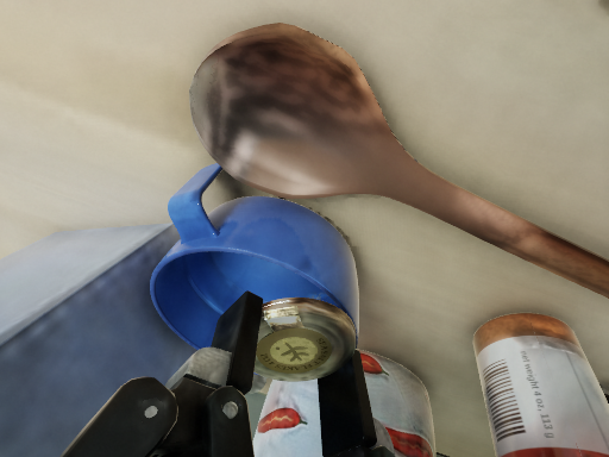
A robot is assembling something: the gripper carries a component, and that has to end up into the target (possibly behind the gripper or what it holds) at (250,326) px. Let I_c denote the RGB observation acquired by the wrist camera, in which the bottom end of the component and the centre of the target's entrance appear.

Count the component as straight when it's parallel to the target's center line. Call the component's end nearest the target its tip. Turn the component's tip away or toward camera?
toward
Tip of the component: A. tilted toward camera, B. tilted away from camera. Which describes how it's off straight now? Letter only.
B
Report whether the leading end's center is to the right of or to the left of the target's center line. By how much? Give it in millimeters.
Right, 21 mm
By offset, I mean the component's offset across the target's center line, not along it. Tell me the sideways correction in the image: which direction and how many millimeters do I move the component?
Left, 21 mm
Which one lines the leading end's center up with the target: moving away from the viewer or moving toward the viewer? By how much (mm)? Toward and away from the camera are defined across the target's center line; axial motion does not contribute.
Away, 29 mm
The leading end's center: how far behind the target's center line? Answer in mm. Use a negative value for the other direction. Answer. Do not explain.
-29
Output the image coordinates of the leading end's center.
(295, 337)
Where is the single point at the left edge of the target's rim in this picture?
(153, 294)
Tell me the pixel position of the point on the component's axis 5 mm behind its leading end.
(295, 348)
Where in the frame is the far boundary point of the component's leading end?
(283, 369)
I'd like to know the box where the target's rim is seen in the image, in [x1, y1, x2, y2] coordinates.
[153, 252, 352, 377]
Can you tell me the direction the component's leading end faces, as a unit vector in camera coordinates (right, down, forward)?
[-0.03, -0.58, 0.81]
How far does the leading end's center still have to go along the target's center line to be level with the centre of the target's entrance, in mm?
14 mm
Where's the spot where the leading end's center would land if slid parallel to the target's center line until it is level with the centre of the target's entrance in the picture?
(303, 308)
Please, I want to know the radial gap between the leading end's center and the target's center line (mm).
36 mm
